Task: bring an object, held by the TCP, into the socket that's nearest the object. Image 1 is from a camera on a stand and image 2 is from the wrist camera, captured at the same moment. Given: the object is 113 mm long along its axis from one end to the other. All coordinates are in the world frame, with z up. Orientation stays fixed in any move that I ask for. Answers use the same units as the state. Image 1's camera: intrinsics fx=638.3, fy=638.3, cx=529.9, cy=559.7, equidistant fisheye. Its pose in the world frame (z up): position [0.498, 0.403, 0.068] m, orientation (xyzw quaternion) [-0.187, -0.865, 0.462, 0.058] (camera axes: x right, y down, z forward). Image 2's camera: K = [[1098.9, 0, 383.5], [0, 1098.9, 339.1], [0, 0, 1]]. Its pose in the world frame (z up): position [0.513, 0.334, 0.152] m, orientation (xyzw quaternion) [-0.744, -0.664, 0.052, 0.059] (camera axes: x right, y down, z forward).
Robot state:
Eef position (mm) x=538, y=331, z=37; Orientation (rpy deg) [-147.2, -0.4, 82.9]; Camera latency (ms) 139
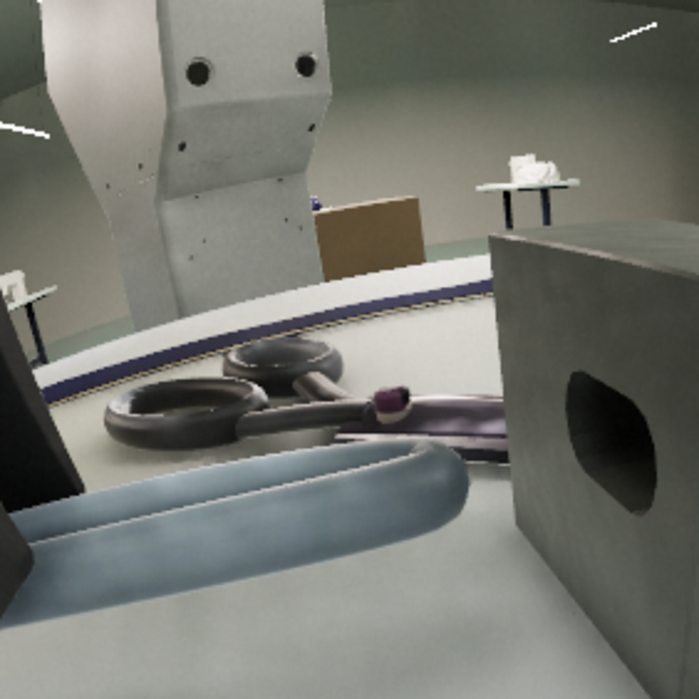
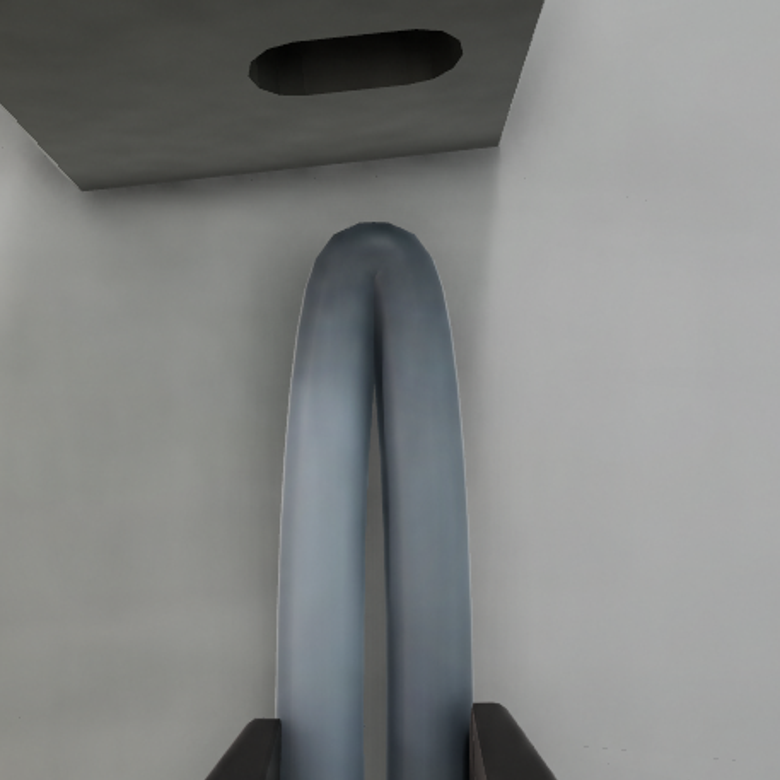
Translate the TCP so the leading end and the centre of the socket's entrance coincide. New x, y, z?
x=519, y=331, z=38
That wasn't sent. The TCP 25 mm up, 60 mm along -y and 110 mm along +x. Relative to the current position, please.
x=110, y=-60, z=25
